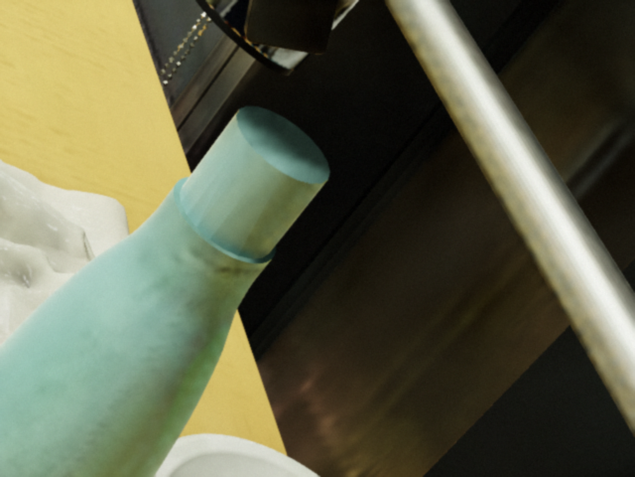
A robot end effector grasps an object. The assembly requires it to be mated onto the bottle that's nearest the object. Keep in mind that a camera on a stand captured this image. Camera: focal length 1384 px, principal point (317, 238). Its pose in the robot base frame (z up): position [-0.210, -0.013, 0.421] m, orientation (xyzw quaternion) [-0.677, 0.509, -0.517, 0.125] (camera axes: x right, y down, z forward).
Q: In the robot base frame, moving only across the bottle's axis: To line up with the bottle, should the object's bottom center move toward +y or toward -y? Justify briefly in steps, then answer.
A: Move to the right ≈ 28.7 mm, along [-0.30, -0.96, 0.00]
Move away from the viewer ≈ -2.8 mm, along [0.96, -0.30, 0.00]
y: 28.7 × -0.96 + -2.8 × -0.3 = -26.7 mm
Final answer: -y
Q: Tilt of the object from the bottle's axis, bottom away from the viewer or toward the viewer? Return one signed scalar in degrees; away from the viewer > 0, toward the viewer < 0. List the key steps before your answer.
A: If it were straight, the object would be seen about 69° from end-on
It's seen about 79° from end-on
Its back end leans 79 - 69 = 10° away from the viewer, so its bottom points toward the viewer
Final answer: -10
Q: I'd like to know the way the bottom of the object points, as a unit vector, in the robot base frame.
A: [-0.14, 0.13, -0.98]
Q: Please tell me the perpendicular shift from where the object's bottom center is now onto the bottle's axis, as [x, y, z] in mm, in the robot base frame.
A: [-11.1, -26.6, 0.0]
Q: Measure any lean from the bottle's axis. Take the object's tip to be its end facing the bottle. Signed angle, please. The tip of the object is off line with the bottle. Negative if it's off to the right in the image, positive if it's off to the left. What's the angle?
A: 5°
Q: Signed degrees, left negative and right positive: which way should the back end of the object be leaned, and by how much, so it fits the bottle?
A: -5°
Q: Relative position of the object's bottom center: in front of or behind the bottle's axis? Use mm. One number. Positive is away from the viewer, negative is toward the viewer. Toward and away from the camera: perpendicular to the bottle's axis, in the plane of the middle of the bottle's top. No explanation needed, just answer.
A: 2.8
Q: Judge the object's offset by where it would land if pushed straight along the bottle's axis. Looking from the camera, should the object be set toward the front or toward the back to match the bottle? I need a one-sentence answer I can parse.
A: It should be set toward the front.
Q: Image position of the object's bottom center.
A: (240, 31)
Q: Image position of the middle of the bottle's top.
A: (284, 143)
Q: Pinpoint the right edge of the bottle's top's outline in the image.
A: (329, 177)
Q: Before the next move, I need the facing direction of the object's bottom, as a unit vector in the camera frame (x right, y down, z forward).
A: [-0.66, 0.70, 0.27]
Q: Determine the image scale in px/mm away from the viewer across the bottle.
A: 1.4
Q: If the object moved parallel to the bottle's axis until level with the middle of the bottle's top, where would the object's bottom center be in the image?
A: (205, 79)
